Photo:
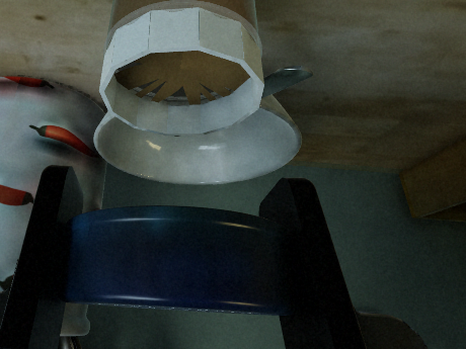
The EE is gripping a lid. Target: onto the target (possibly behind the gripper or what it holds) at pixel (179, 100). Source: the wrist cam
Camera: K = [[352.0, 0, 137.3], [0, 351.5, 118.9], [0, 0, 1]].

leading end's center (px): (172, 233)
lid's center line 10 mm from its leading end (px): (172, 278)
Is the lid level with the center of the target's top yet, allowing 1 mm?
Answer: no
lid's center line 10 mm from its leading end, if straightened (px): (172, 278)
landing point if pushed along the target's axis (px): (175, 107)
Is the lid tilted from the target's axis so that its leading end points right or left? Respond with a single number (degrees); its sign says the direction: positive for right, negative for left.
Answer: -1.0
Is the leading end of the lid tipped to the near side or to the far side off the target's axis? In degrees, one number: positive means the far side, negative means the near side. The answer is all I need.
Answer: -0.9
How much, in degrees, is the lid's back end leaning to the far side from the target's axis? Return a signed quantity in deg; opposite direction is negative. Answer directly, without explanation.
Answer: +0.9
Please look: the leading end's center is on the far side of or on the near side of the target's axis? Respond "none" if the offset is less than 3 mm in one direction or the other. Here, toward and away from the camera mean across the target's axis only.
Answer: far side
